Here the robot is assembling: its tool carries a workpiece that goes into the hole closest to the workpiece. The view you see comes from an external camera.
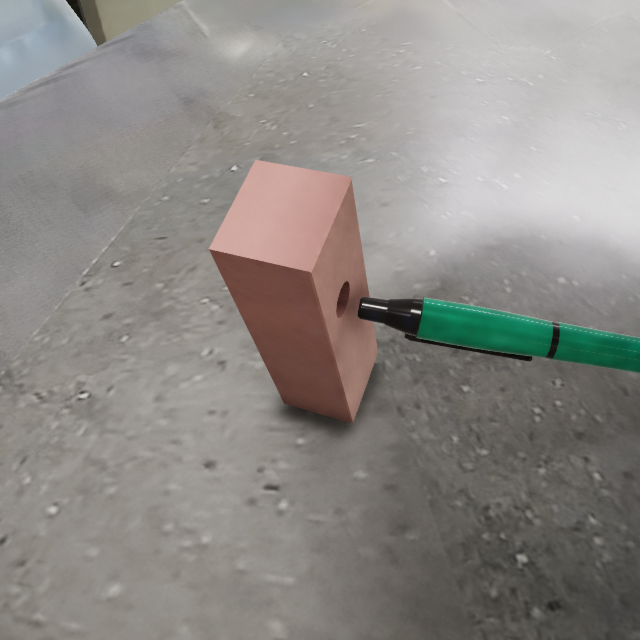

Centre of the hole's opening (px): (343, 299)
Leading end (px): (358, 307)
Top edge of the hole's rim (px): (347, 281)
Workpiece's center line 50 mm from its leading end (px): (535, 337)
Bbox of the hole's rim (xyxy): [336, 281, 349, 318]
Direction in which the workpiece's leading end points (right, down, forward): [-0.98, -0.17, 0.09]
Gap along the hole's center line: 3.4 mm
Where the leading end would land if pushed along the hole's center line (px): (347, 304)

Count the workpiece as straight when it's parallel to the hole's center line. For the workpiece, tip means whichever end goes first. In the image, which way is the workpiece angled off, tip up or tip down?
Tip down

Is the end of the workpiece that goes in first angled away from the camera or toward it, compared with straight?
toward

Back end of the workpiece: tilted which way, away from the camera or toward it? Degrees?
Away from the camera, 11.7°

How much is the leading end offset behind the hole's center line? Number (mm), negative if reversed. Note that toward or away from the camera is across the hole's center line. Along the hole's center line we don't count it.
+5.8

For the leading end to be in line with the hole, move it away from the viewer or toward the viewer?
Toward
